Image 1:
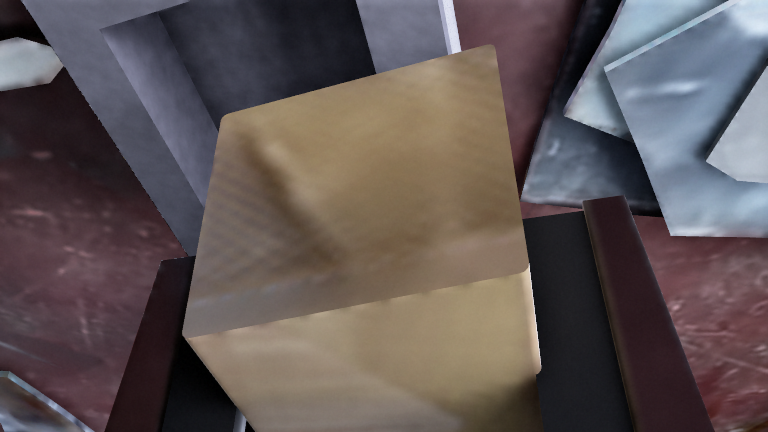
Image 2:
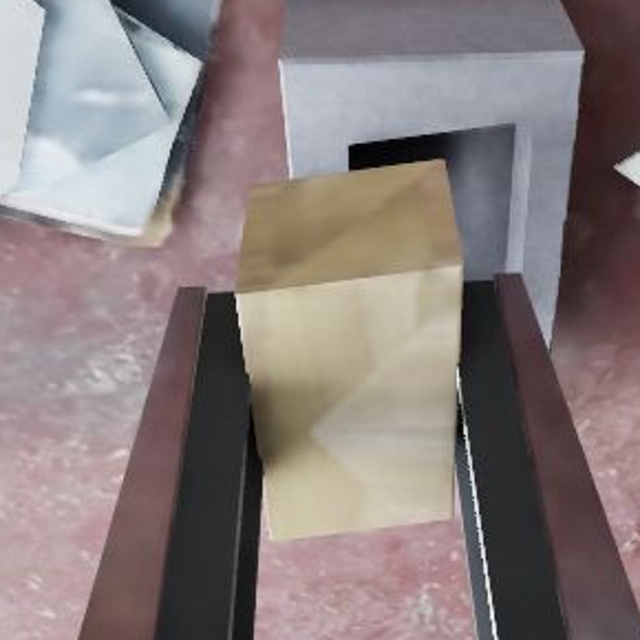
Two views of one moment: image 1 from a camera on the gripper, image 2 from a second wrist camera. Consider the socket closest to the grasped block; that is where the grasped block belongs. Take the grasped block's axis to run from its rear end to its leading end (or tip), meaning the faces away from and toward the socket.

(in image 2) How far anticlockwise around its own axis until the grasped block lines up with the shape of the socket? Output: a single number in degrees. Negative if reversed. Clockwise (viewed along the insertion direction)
0
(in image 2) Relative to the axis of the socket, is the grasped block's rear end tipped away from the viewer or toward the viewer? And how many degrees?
0°
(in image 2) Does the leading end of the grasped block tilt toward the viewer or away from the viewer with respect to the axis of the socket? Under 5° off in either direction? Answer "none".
none
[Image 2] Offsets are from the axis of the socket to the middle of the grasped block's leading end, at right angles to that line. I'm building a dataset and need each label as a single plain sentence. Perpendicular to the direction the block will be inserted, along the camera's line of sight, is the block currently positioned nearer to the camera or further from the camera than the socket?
It is positioned nearer to the camera.
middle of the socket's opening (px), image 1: [282, 146]
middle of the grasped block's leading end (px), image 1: [398, 229]
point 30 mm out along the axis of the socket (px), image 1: [263, 327]
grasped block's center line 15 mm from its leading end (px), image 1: [401, 329]
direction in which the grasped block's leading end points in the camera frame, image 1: [-0.01, -0.76, 0.65]
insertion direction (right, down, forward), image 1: [-0.01, -0.76, 0.65]
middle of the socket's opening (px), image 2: [438, 259]
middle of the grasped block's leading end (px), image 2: [352, 302]
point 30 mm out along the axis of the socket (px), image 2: [453, 365]
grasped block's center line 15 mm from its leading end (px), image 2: [354, 359]
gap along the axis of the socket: 15.8 mm
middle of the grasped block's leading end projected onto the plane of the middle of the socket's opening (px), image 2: [351, 249]
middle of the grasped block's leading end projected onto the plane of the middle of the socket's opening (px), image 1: [396, 143]
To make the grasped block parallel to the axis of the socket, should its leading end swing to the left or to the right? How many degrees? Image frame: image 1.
0°
